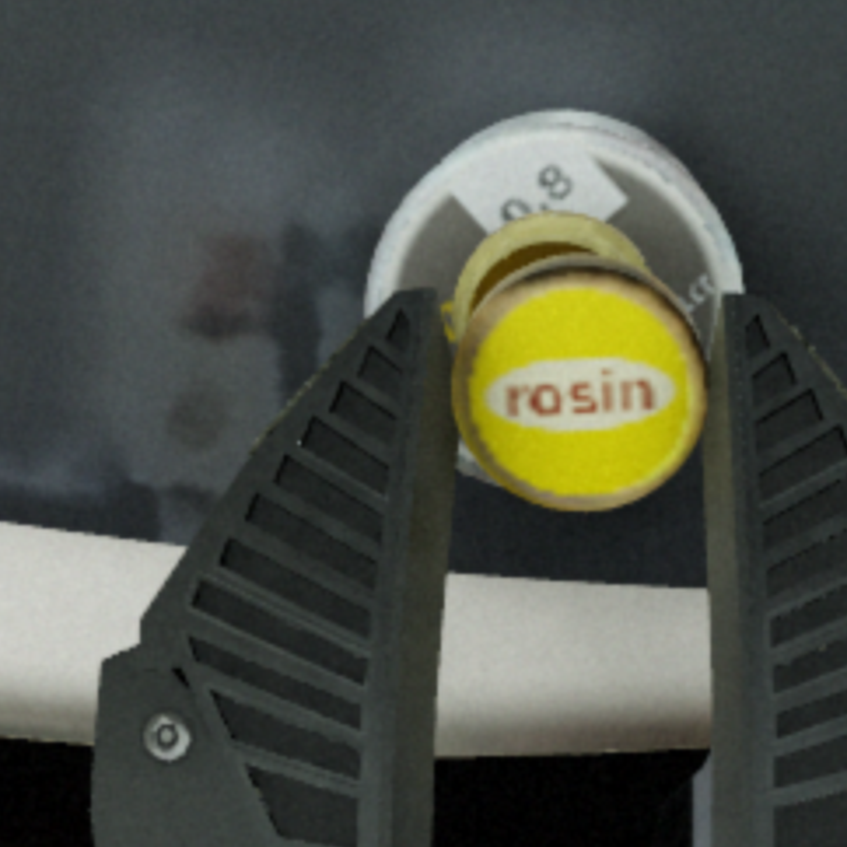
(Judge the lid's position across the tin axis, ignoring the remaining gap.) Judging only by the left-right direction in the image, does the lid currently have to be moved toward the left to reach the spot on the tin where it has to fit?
Yes
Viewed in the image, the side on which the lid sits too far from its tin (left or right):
Right
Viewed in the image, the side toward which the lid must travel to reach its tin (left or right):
Left
